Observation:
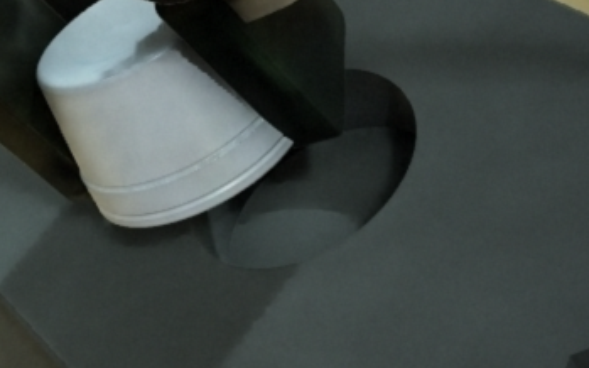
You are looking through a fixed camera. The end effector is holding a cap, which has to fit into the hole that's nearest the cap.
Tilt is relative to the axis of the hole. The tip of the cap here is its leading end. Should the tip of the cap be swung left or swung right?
It should be swung right.
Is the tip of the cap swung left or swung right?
It's swung left.
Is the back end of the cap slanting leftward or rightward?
It slants rightward.
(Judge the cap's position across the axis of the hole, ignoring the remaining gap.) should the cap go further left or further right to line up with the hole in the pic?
further right
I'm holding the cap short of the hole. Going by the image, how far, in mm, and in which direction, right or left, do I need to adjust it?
10 mm, right
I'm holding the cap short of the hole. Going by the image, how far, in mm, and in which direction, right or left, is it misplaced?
10 mm, left
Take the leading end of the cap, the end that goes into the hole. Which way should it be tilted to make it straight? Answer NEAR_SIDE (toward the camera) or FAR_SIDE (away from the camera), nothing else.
FAR_SIDE
